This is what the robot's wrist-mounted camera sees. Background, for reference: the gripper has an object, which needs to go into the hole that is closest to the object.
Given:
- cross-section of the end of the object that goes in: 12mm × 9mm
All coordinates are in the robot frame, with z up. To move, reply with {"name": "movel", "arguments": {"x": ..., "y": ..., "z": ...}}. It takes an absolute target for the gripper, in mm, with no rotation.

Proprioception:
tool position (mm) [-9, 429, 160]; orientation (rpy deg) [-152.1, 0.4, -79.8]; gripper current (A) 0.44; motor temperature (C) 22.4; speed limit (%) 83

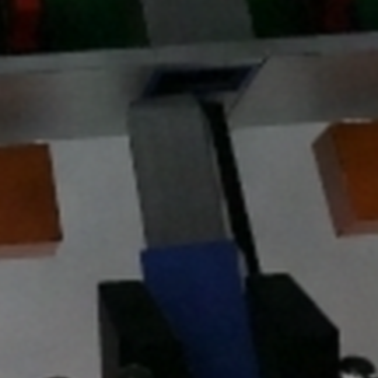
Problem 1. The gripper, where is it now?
[-9, 429, 160]
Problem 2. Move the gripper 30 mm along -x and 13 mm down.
{"name": "movel", "arguments": {"x": -39, "y": 429, "z": 147}}
